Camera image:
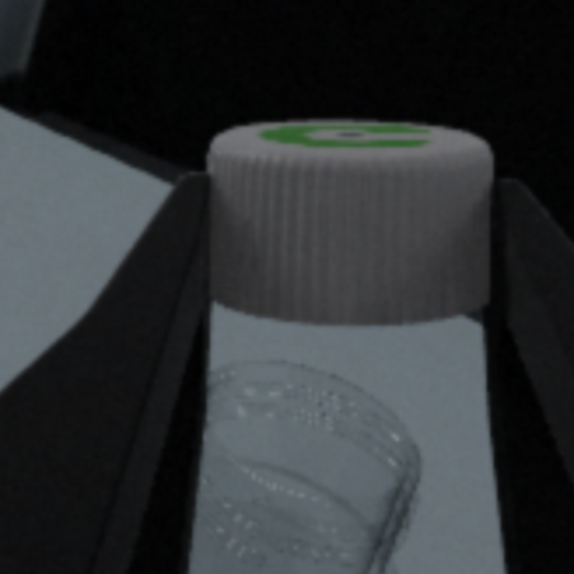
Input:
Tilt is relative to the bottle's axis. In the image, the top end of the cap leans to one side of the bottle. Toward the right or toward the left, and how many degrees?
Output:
Toward the left, 18.4°
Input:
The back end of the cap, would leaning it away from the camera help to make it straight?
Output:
No
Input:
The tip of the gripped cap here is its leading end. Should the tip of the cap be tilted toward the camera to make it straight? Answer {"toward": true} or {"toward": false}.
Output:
{"toward": false}
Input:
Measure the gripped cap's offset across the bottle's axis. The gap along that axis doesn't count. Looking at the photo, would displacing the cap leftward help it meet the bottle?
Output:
No
